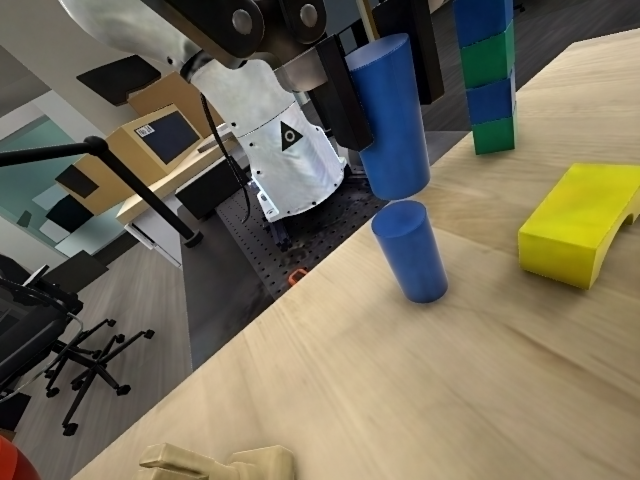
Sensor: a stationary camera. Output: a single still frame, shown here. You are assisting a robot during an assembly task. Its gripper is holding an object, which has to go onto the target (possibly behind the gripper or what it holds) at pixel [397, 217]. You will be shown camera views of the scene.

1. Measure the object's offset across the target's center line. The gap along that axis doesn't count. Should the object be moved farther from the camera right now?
No
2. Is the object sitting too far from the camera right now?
Yes
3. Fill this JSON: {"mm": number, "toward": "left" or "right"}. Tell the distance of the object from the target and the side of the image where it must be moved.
{"mm": 7.6, "toward": "left"}
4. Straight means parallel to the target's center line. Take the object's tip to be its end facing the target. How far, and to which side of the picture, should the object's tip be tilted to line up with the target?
4° to the right
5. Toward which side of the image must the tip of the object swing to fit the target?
Right
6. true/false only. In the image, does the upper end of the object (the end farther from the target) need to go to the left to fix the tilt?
true
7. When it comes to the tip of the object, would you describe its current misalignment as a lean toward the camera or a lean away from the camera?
Away
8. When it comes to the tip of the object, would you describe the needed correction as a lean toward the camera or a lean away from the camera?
Toward
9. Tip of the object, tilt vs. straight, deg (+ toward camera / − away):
-5°
